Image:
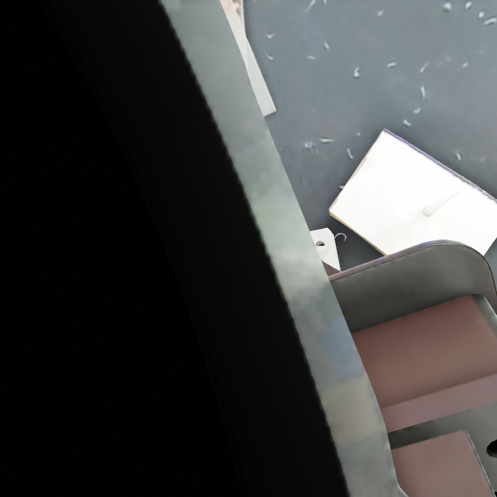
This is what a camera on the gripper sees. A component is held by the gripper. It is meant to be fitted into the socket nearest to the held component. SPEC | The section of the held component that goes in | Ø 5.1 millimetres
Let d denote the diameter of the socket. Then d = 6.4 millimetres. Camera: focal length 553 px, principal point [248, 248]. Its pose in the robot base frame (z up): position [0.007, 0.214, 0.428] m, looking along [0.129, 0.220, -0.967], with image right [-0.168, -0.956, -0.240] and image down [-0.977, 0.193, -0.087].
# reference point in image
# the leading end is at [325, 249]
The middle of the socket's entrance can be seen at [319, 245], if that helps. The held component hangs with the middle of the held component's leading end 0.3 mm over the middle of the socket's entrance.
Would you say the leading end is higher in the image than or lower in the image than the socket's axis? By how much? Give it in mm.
2.6 mm lower
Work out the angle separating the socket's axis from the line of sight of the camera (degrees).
8
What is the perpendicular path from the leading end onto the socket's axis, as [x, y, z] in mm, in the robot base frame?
[3.2, 3.1, 0.0]
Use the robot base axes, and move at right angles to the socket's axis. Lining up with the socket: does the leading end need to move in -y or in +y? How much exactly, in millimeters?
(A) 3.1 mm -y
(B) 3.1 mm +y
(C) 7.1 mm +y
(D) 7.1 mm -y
B
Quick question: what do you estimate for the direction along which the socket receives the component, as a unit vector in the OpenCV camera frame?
[0.24, 0.09, 0.97]
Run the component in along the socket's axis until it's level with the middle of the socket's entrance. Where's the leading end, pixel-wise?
[325, 249]
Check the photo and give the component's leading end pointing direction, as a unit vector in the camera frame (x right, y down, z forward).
[0.21, -0.02, 0.98]
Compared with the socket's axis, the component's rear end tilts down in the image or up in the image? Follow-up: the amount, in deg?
6° down
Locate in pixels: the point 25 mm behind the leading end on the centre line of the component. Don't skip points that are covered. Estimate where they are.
[322, 250]
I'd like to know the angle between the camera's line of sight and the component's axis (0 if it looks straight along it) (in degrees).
4
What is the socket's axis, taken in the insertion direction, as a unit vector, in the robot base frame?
[0.00, 0.00, -1.00]
